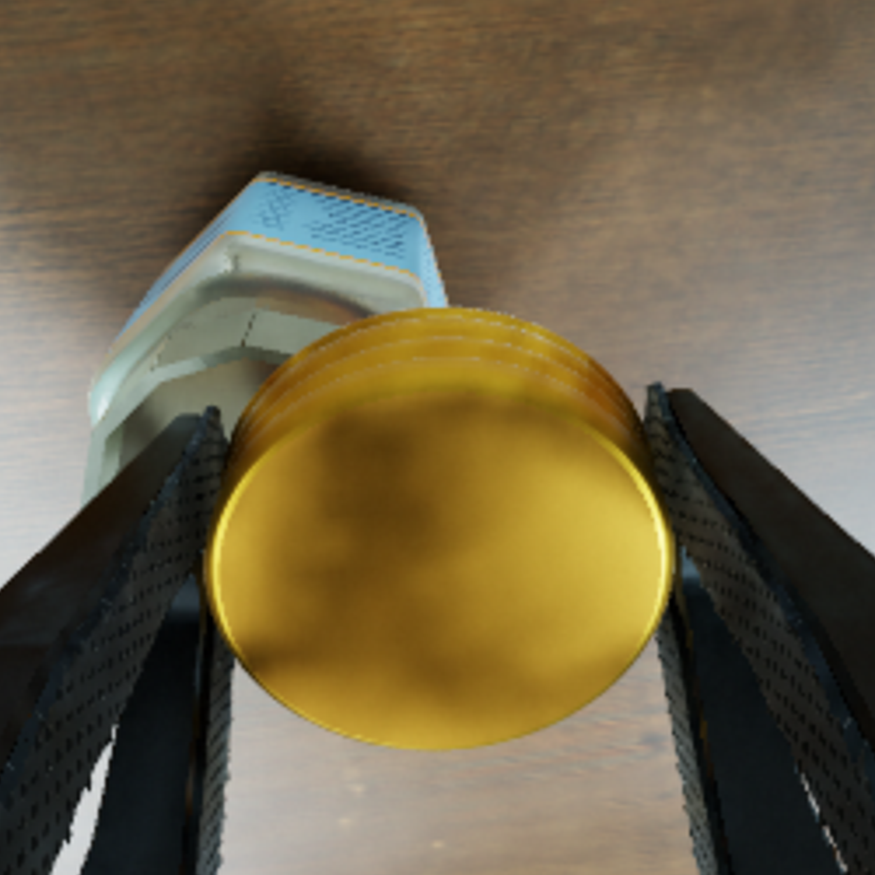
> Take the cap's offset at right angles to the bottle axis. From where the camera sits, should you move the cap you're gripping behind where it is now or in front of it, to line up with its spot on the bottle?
Behind
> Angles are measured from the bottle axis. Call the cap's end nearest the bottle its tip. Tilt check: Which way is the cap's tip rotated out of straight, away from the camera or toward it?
The tip is rotated 3° toward the camera.
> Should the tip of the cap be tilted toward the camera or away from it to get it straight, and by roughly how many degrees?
Away from the camera, 3°
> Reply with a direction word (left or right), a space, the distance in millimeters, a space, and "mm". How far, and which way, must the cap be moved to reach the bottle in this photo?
left 17 mm
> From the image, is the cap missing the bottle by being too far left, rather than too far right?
No
